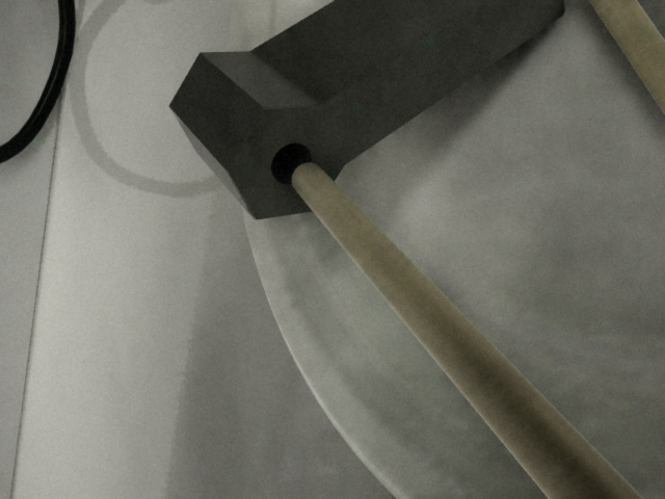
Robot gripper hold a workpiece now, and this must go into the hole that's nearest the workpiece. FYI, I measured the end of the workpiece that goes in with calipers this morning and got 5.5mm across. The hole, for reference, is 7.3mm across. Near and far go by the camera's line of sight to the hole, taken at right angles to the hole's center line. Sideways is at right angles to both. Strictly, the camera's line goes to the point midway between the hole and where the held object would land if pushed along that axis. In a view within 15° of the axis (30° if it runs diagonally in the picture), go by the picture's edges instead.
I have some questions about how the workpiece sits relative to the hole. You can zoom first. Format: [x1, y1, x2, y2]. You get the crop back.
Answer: [250, 120, 400, 270]
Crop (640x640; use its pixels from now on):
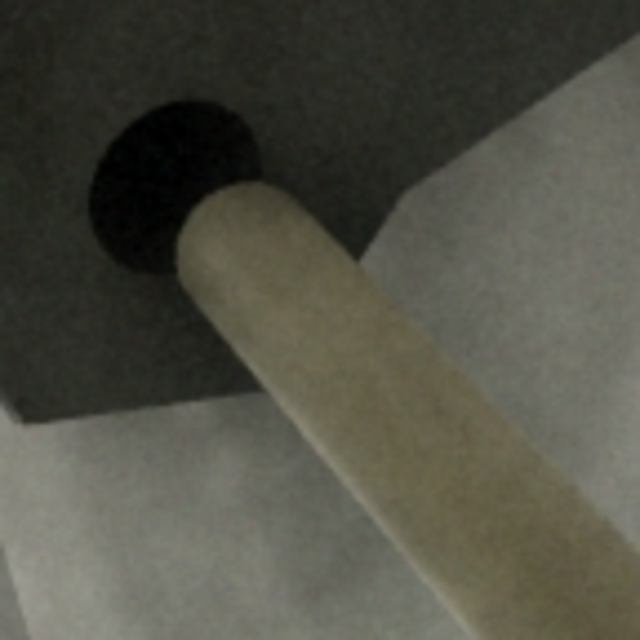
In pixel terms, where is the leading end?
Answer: (240, 245)
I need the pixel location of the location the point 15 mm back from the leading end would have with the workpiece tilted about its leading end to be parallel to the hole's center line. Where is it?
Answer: (434, 426)
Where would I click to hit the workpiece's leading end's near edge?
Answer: (193, 201)
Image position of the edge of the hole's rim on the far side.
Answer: (231, 239)
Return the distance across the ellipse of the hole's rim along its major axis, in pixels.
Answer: 192
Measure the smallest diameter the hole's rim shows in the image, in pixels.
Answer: 153
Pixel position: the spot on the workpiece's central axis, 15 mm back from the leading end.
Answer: (370, 390)
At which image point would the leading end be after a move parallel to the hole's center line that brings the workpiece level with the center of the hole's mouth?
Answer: (225, 232)
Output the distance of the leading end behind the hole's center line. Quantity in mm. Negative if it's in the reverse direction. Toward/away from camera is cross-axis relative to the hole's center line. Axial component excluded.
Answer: 3.2
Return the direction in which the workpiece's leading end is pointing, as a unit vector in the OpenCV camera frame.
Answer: [-0.33, -0.42, 0.84]
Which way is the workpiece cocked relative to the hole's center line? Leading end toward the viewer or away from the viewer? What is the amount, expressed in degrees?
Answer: 12.0° away
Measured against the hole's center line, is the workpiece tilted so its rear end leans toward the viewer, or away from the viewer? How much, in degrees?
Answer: 12.0° toward
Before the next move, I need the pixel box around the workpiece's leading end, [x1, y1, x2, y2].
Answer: [172, 178, 308, 311]
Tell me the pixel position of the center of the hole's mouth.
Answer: (176, 188)
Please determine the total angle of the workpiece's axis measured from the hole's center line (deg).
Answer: 12.2
